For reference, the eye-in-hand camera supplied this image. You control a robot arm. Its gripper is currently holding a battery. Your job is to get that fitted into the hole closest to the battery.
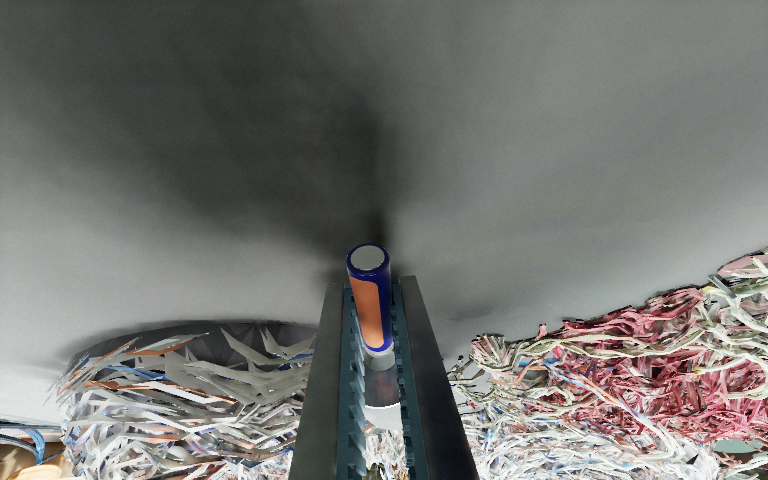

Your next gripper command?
Tilt the battery's rear end 5.2° left, pivoting on its leading end. Shift the battery 1.6 mm closer to the camera. Then push it straight in.
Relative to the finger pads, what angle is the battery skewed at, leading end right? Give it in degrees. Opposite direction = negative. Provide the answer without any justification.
0.0
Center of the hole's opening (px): [380, 349]
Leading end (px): [379, 344]
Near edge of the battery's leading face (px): [384, 358]
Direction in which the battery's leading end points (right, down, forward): [0.05, 0.74, 0.67]
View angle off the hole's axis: 22.7°
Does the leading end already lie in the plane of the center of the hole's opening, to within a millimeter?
Yes
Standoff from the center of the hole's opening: 0.5 mm
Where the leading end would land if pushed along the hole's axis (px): [379, 345]
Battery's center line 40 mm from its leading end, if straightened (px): [355, 277]
